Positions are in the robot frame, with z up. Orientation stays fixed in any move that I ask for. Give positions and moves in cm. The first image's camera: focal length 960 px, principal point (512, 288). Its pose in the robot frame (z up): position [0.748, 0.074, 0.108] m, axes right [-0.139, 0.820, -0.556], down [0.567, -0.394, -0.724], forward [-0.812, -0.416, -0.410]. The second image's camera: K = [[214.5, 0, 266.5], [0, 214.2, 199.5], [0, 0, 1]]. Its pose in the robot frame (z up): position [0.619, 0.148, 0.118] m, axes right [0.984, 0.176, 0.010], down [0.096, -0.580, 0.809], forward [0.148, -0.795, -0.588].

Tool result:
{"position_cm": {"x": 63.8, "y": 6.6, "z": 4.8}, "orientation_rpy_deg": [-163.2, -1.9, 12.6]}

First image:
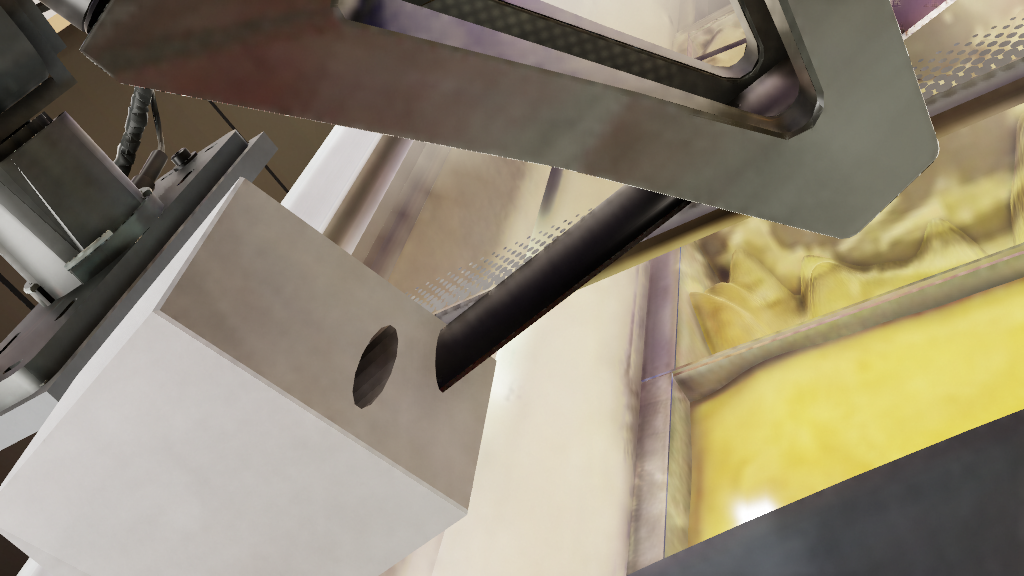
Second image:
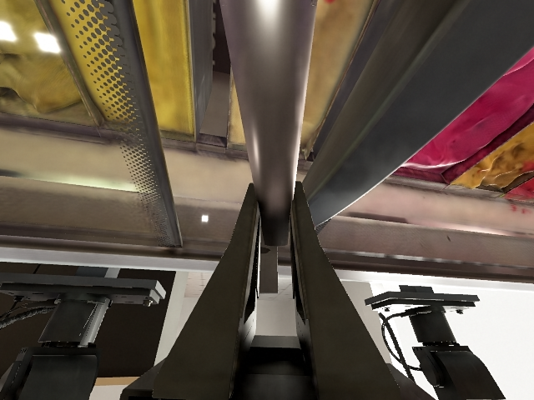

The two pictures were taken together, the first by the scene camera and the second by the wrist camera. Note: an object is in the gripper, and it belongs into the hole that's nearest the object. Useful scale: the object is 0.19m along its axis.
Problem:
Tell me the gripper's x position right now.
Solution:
63.8 cm
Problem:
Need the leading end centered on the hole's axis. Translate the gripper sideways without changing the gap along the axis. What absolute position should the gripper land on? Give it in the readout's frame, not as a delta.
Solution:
{"x": 62.8, "y": 6.6, "z": 5.0}
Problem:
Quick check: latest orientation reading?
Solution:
[-163.2, -1.9, 12.6]
